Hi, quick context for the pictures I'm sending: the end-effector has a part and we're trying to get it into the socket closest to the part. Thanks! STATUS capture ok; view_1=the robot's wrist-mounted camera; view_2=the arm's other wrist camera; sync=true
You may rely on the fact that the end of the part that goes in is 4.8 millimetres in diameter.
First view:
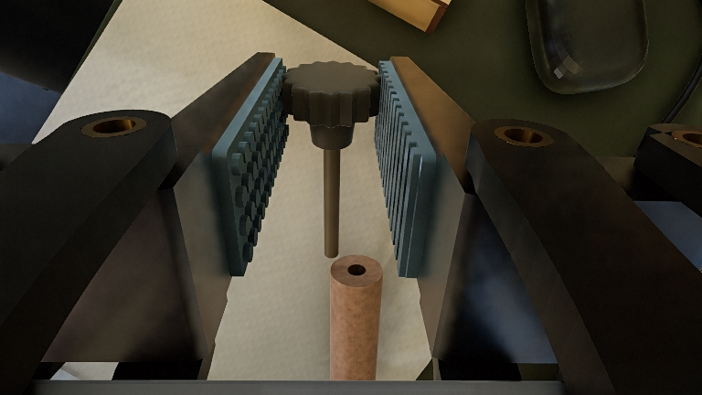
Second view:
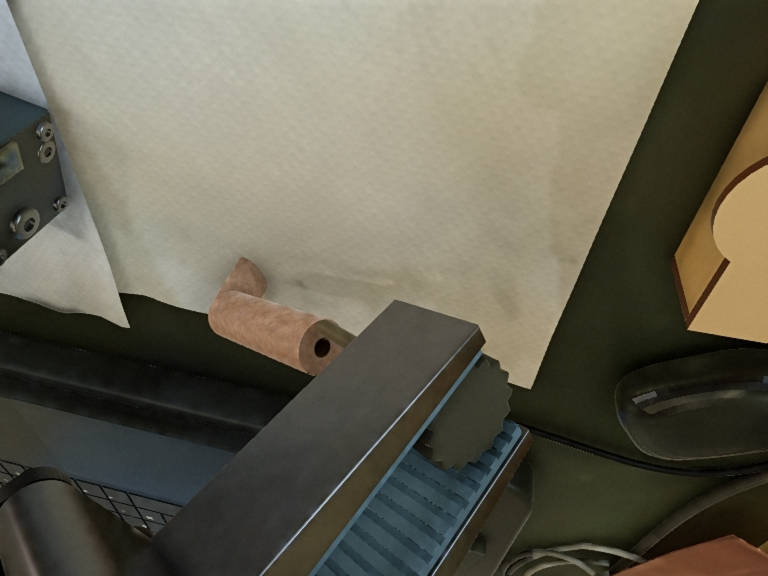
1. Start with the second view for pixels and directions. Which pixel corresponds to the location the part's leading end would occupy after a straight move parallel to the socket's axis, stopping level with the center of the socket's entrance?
[313, 323]

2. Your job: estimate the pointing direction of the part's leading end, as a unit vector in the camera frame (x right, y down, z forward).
[-0.60, -0.25, 0.76]

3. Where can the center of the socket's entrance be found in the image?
[322, 347]

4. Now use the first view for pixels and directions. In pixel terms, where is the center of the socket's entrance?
[356, 269]

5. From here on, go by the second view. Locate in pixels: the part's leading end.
[323, 326]

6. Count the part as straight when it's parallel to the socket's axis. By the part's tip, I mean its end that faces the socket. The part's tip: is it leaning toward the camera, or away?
away

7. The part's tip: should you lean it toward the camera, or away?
toward

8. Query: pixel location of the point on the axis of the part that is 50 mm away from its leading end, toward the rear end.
[440, 396]

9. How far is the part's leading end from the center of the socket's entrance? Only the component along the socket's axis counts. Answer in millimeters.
5 mm

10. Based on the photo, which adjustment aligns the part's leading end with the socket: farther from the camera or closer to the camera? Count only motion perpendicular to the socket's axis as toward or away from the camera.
farther

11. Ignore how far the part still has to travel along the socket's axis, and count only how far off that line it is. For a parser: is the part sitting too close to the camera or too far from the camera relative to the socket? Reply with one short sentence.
It is too close to the camera.

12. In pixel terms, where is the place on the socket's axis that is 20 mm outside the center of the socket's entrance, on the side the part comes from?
[366, 363]

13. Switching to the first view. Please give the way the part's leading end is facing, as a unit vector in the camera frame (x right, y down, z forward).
[-0.03, 0.81, 0.59]

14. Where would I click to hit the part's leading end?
[331, 253]

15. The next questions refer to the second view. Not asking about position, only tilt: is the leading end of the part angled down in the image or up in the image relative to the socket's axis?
up

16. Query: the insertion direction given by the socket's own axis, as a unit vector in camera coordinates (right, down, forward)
[-0.69, -0.15, 0.71]

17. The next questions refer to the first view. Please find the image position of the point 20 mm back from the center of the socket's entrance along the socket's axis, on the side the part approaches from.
[358, 217]

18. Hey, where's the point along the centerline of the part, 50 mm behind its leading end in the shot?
[332, 113]

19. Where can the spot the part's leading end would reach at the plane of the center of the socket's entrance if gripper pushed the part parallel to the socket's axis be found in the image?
[331, 265]

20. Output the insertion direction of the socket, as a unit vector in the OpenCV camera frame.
[-0.02, 0.89, 0.46]

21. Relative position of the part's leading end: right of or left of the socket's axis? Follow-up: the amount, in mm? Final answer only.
left, 8 mm

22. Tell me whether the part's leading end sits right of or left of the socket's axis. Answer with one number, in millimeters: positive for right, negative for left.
-8
